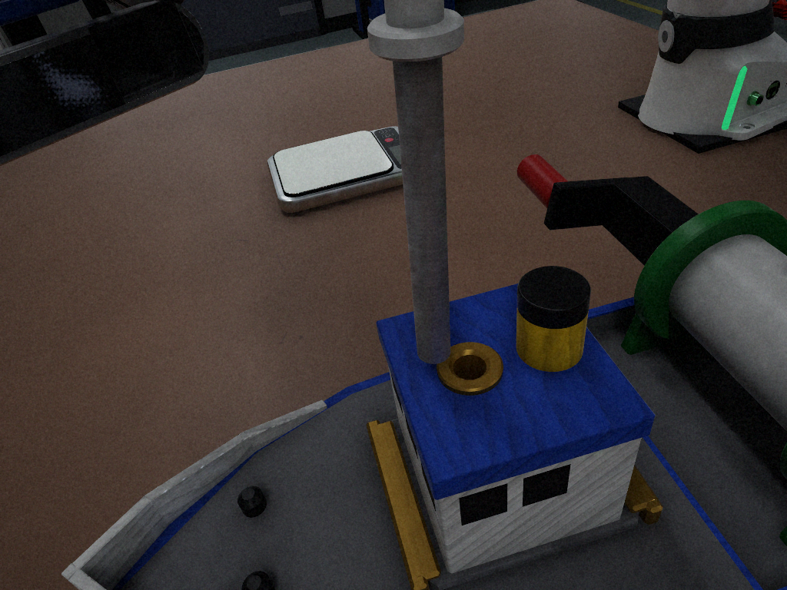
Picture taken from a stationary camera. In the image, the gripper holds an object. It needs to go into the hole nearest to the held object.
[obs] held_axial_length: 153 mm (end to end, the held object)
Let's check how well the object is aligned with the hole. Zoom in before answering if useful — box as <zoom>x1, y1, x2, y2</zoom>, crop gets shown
<zoom>350, 280, 520, 450</zoom>
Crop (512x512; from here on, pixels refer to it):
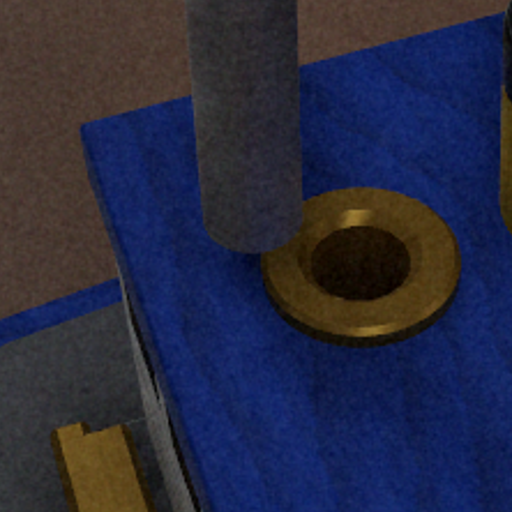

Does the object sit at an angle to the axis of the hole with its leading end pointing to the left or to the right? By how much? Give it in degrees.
2° left

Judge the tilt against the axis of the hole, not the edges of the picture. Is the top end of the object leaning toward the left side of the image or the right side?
Right side

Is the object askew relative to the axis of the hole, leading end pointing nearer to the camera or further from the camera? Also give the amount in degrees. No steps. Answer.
0°

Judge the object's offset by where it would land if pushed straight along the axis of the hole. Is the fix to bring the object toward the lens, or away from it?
Away from the lens, 4.7 mm.

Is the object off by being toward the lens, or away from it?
Toward the lens, 4.7 mm.
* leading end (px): (253, 231)
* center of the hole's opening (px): (359, 254)
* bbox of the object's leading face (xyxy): [207, 198, 299, 265]
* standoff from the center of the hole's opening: 8.8 mm
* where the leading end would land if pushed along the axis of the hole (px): (261, 303)
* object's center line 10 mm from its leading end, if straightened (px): (243, 141)
